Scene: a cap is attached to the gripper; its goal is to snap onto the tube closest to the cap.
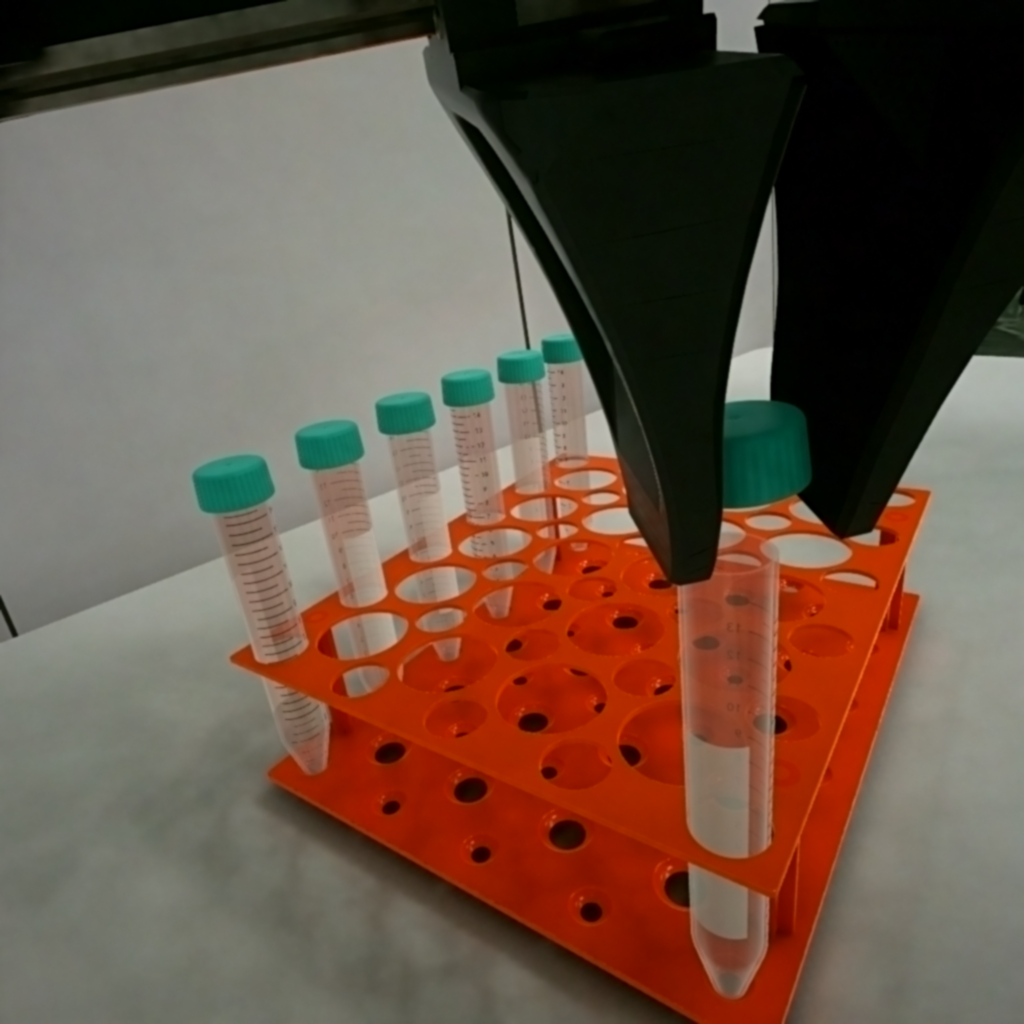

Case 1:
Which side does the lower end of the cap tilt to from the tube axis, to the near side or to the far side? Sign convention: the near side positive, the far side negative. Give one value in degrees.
-1
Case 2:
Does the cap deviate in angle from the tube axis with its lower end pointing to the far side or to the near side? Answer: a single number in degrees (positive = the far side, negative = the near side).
1
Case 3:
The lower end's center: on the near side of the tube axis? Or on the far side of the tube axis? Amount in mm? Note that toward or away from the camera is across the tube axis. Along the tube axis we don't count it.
1.8 mm to the near side
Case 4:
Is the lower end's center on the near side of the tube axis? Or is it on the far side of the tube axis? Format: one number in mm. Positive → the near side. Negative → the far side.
1.8
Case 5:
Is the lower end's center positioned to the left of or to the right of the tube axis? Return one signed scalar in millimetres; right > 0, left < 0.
2.0
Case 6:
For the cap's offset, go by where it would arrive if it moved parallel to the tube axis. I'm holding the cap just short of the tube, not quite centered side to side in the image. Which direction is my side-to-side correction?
Leftward.
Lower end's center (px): (740, 481)
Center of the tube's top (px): (726, 551)
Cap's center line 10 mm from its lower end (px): (735, 422)
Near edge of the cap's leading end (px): (740, 509)
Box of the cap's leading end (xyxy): [672, 457, 811, 509]
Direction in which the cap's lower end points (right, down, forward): [0.20, 0.90, 0.38]
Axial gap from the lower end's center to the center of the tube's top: 13.5 mm
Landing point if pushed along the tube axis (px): (739, 556)
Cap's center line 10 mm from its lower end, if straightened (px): (740, 421)
